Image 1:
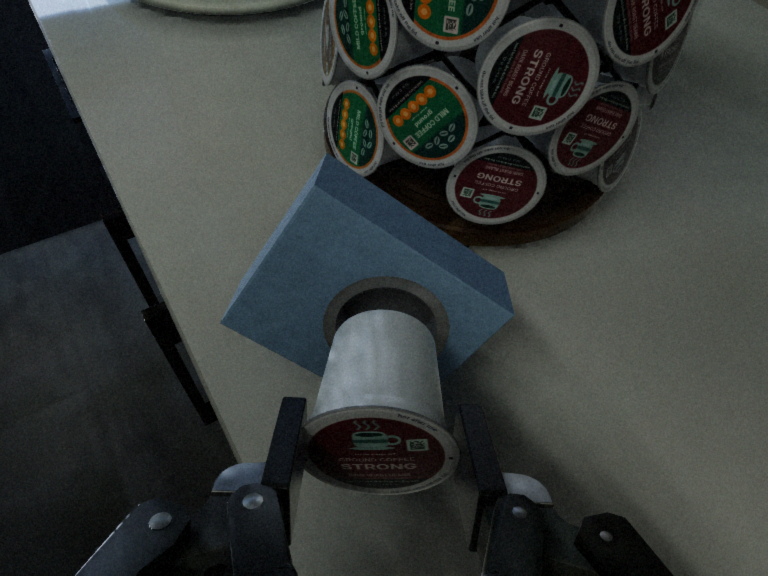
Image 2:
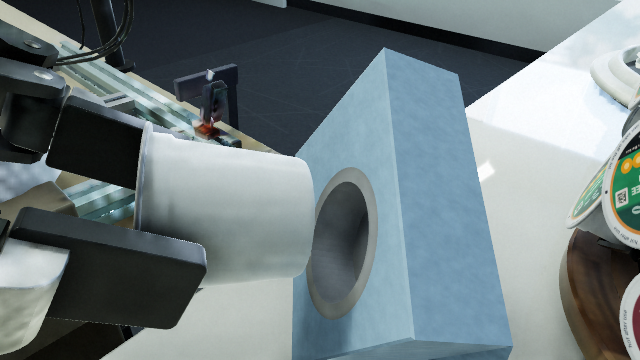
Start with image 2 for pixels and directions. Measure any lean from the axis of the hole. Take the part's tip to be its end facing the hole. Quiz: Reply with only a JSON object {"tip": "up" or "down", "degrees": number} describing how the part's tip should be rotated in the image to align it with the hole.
{"tip": "down", "degrees": 8}
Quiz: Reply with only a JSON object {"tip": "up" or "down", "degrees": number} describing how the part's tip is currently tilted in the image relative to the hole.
{"tip": "up", "degrees": 8}
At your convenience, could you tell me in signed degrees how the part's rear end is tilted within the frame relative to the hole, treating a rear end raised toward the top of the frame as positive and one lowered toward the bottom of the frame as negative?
-8°
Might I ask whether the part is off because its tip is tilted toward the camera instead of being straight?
Yes
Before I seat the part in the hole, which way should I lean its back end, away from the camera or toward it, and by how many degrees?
Toward the camera, by 6 degrees.
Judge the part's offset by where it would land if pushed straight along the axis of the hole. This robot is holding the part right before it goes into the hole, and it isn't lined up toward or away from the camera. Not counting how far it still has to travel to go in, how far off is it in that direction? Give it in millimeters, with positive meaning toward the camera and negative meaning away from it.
+3.5 mm
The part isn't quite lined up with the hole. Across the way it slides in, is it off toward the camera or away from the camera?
toward
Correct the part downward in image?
Yes
